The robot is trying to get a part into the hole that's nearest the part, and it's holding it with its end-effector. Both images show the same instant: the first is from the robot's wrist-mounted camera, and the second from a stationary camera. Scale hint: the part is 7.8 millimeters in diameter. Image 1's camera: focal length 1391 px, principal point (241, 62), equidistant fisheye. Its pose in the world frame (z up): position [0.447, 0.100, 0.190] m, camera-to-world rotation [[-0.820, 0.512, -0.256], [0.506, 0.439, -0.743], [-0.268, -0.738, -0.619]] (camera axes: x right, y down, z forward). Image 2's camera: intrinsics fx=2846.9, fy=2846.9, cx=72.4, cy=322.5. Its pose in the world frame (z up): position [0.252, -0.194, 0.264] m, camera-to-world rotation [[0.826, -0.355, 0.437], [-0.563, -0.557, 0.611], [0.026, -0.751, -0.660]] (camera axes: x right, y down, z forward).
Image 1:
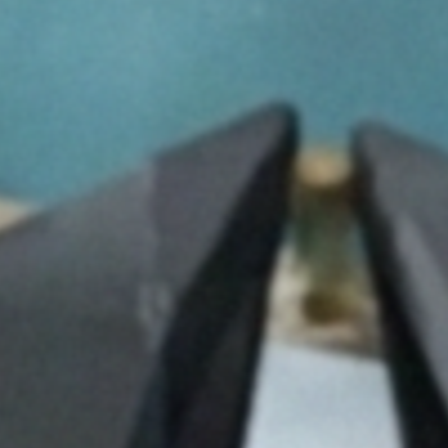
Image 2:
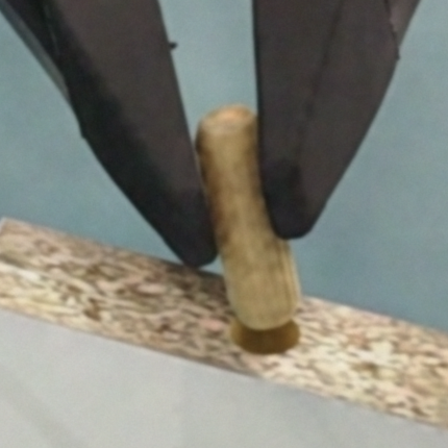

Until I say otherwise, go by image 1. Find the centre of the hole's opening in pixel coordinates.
(328, 304)
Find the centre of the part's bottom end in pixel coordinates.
(320, 273)
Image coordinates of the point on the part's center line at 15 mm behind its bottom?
(323, 209)
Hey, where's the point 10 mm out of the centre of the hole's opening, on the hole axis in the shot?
(310, 254)
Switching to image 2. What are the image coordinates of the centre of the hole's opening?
(265, 332)
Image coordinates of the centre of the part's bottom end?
(269, 315)
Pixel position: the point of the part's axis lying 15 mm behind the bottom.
(243, 198)
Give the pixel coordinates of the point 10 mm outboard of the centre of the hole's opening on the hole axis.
(271, 264)
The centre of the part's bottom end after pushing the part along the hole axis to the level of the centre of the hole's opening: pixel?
(266, 343)
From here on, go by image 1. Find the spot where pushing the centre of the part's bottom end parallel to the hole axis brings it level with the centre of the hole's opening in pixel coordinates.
(328, 293)
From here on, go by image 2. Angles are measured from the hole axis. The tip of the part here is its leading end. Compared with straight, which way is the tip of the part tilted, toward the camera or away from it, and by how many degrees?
Toward the camera, 9°
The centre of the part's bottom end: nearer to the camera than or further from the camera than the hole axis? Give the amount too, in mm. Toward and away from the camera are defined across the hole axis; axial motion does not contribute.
2 mm nearer
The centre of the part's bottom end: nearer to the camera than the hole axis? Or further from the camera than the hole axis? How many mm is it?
2 mm nearer
